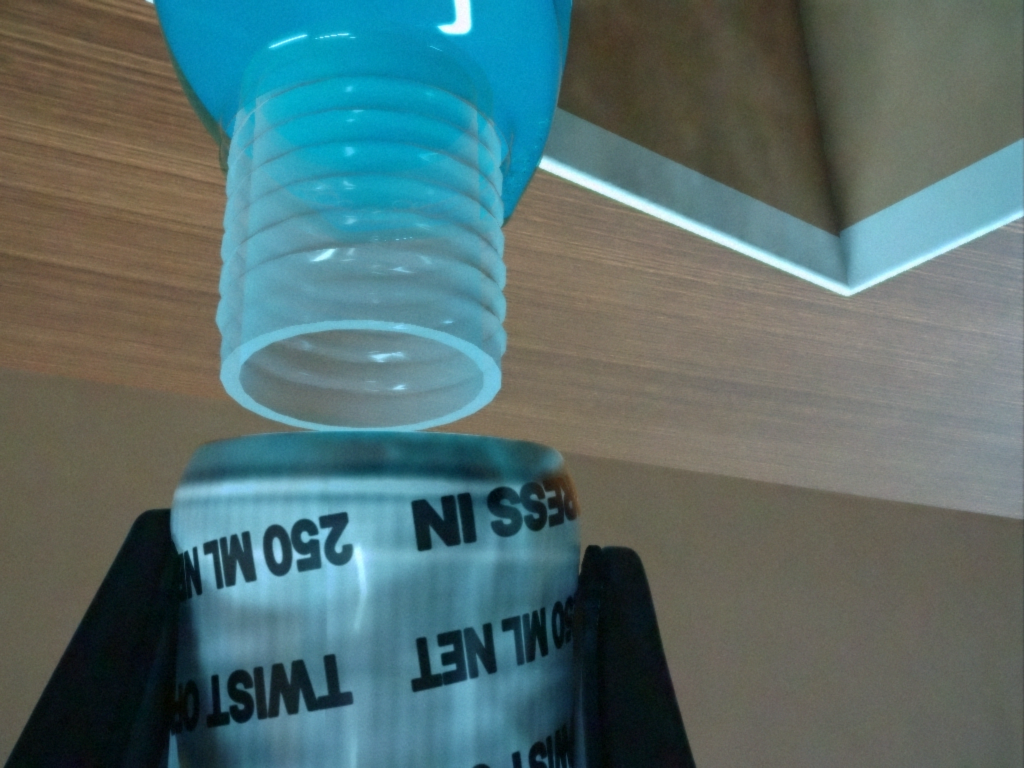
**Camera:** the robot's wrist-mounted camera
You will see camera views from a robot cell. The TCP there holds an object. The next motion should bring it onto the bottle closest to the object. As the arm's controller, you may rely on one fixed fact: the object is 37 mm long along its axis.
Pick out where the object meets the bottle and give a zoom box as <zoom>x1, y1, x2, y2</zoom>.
<zoom>90, 148, 710, 768</zoom>
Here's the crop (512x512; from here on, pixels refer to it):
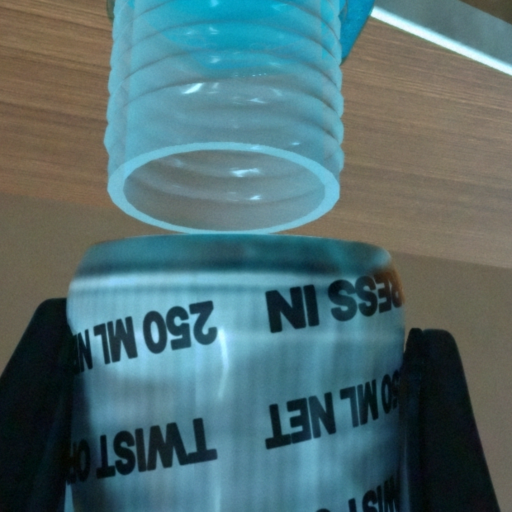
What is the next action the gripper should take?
Tilt the object's rear end 15° toward the viewer, pivoting on its leading end. Move the object 1.6 mm to the left. Then guide it straight on.
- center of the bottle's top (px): [225, 194]
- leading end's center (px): [240, 250]
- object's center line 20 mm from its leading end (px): [236, 454]
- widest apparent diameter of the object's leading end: 315 px
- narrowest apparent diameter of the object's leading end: 32 px
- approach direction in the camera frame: [-0.03, -0.91, 0.40]
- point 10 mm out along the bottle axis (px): [223, 286]
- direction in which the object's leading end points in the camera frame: [0.00, -0.99, 0.16]
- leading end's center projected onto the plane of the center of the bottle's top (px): [240, 195]
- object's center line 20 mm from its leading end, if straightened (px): [238, 452]
